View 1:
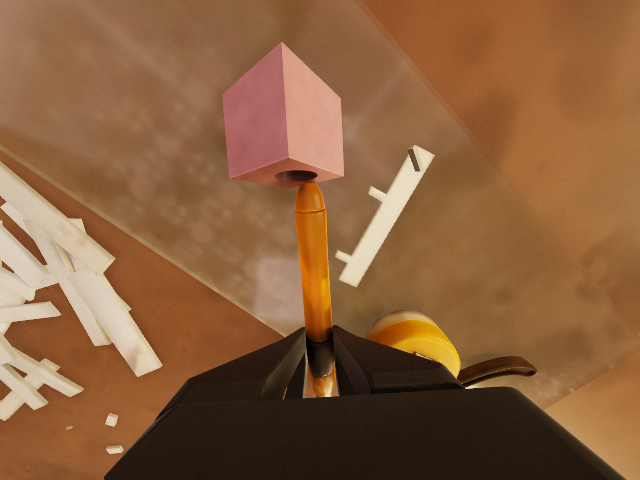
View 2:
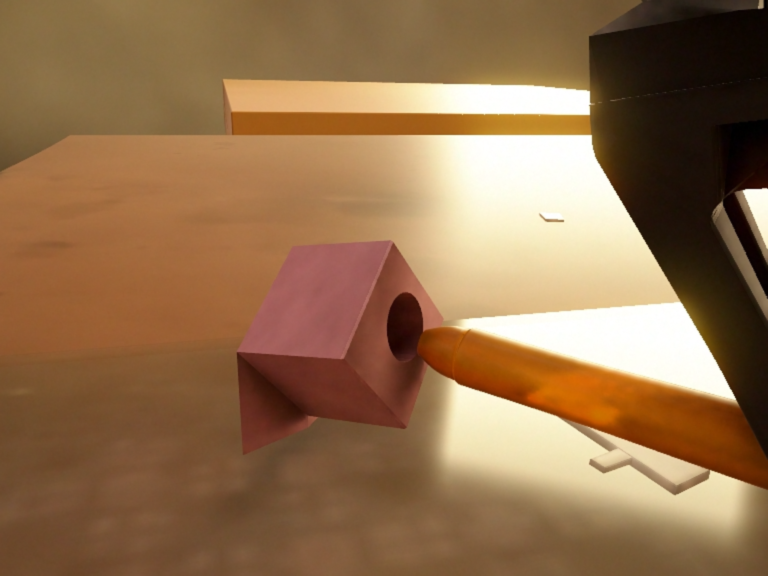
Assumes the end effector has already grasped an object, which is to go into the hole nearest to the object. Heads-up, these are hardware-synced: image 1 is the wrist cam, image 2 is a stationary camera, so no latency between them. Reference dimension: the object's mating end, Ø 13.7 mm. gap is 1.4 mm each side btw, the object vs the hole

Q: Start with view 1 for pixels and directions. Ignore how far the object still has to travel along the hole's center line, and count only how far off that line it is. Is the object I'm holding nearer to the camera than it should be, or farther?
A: It's farther than it should be.

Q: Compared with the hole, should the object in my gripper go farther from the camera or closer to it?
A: It should go closer to the camera.

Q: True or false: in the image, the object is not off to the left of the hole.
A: True

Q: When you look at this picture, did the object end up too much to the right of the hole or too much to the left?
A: right

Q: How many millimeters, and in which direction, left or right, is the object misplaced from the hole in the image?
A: 4.6 mm, right

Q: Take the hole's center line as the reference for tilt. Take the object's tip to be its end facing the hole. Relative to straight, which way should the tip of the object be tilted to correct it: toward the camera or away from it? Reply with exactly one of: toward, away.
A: away

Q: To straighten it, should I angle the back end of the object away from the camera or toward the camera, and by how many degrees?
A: Toward the camera, 14 degrees

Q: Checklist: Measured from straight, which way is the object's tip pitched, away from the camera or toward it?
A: The tip is pitched 14° toward the camera.
